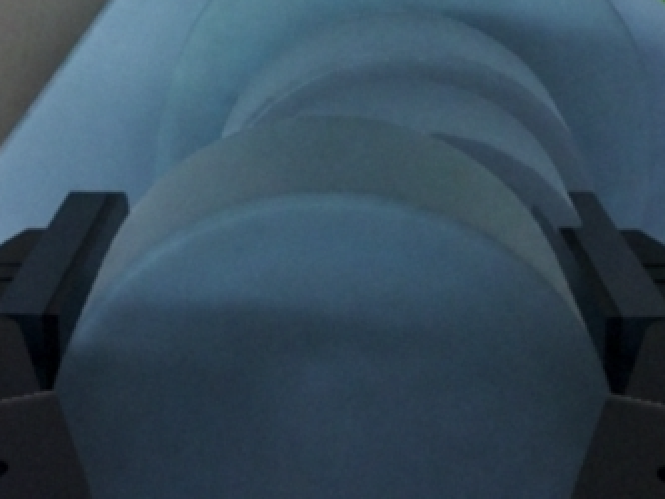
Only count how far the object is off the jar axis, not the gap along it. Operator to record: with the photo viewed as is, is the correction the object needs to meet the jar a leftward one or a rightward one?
Rightward

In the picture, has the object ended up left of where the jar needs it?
Yes

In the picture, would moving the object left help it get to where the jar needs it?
No

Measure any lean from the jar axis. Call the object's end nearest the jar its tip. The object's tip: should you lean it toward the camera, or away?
toward

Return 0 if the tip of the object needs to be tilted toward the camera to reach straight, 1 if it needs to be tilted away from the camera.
0
